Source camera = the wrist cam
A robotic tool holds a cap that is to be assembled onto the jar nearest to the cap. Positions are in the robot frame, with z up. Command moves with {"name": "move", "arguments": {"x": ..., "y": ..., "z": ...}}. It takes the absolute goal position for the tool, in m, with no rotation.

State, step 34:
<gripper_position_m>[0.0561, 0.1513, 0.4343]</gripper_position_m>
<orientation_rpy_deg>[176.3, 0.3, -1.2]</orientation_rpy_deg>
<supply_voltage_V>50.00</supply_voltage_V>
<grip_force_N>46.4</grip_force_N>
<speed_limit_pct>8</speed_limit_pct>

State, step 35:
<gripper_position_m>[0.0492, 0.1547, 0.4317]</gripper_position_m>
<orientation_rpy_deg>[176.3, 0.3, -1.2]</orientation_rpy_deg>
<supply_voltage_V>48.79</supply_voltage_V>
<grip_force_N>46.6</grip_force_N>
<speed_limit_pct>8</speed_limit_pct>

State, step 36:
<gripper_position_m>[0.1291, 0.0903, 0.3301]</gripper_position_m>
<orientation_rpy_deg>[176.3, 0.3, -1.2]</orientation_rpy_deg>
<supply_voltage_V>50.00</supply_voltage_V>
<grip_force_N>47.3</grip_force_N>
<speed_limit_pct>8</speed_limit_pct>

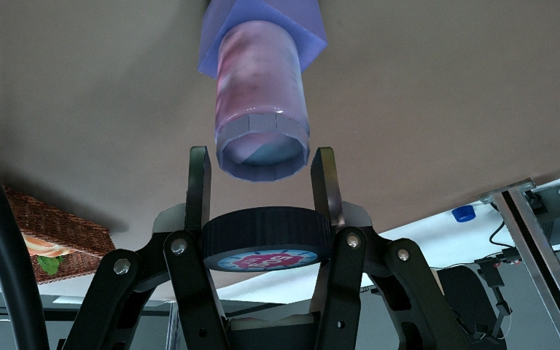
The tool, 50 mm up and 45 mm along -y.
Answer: {"name": "move", "arguments": {"x": 0.1291, "y": 0.0453, "z": 0.3801}}
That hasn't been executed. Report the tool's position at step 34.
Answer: [0.0561, 0.1513, 0.4343]
